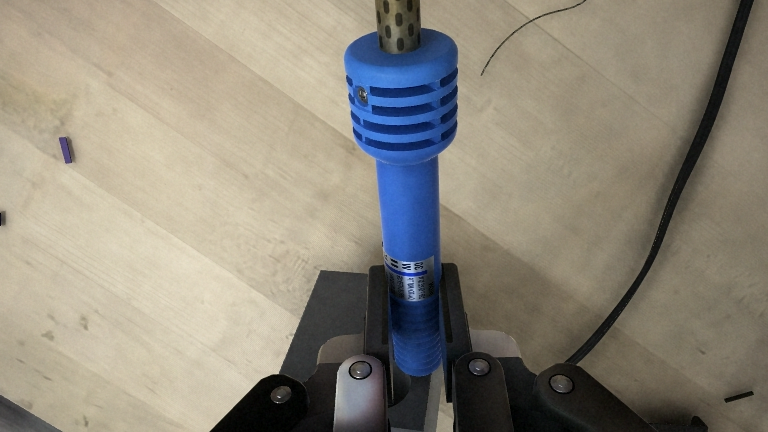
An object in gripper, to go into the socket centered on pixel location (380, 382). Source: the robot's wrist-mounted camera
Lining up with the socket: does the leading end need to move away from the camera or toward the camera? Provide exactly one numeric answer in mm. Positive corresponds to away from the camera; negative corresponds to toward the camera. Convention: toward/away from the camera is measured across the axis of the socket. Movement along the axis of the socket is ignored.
-1
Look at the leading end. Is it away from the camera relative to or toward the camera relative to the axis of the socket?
Away
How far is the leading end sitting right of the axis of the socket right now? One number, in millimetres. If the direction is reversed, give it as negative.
14
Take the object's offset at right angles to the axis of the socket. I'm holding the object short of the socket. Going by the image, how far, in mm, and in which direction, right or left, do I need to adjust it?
14 mm, left
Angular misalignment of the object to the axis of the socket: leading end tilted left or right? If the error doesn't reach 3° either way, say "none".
none
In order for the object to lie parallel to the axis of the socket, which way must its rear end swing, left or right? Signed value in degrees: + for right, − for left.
1
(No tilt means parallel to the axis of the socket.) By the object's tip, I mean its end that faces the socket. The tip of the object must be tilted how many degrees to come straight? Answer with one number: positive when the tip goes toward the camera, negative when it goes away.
+2°
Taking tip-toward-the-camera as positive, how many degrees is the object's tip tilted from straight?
-2 degrees
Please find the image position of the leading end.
(418, 356)
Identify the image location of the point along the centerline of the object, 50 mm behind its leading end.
(412, 249)
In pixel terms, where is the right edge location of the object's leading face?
(442, 354)
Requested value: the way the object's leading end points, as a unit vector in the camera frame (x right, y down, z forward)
[0.08, 0.78, 0.62]
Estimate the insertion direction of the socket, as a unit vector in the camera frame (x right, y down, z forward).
[0.07, 0.80, 0.60]
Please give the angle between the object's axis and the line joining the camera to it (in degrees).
37°
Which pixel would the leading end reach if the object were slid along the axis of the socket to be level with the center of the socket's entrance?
(419, 376)
